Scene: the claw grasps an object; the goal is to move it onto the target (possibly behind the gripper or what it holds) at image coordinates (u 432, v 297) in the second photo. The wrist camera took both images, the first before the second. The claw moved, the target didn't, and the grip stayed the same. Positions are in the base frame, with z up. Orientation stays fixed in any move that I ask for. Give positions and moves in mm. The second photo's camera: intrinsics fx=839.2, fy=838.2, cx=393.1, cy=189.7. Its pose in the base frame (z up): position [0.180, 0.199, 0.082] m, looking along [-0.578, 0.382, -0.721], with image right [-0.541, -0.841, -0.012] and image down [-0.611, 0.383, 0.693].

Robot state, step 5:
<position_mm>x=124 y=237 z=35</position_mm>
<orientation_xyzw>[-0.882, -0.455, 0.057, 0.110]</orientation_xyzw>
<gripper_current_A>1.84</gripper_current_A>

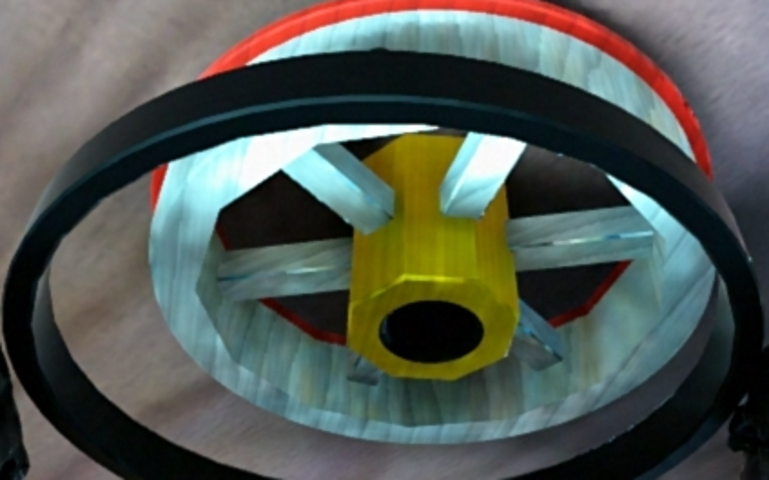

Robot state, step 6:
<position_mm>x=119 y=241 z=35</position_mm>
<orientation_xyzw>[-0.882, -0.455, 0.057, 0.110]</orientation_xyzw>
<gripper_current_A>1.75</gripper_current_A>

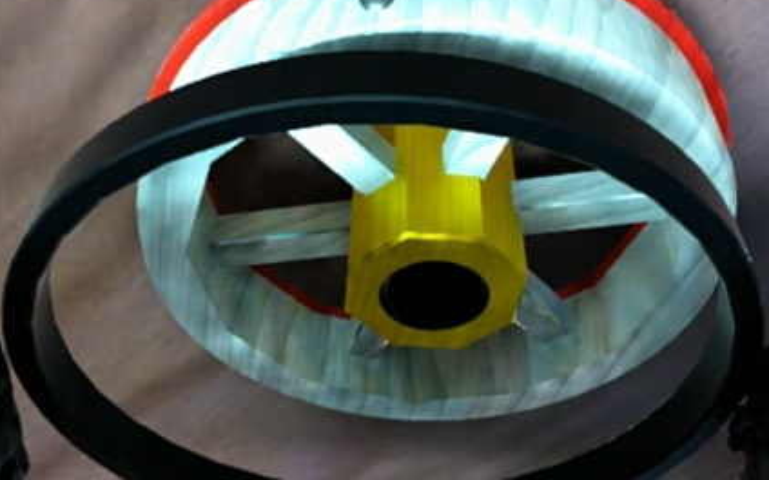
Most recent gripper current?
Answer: 1.75 A
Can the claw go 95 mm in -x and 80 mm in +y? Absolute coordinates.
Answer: x=24 y=321 z=35
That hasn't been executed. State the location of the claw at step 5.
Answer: x=124 y=237 z=35
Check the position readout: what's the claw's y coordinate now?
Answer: 241 mm
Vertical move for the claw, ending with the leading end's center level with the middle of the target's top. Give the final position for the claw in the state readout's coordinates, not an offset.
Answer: x=119 y=241 z=30
